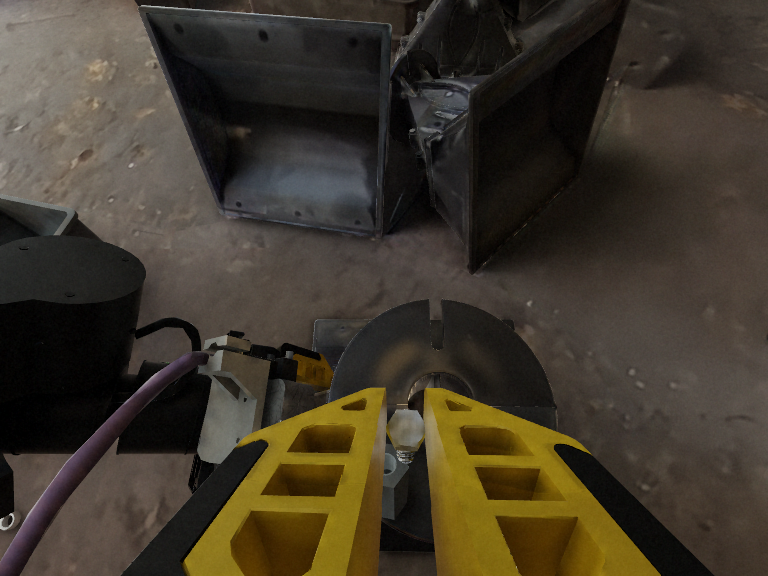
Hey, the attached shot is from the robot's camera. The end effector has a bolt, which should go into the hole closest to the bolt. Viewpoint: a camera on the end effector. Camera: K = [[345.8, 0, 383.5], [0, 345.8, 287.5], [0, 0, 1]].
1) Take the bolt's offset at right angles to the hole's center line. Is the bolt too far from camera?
No
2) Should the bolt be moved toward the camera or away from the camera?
away from the camera
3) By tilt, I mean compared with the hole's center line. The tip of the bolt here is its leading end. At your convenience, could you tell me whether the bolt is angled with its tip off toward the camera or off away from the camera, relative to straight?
Away
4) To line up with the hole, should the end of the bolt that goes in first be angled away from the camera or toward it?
toward
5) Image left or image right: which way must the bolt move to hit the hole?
Image left
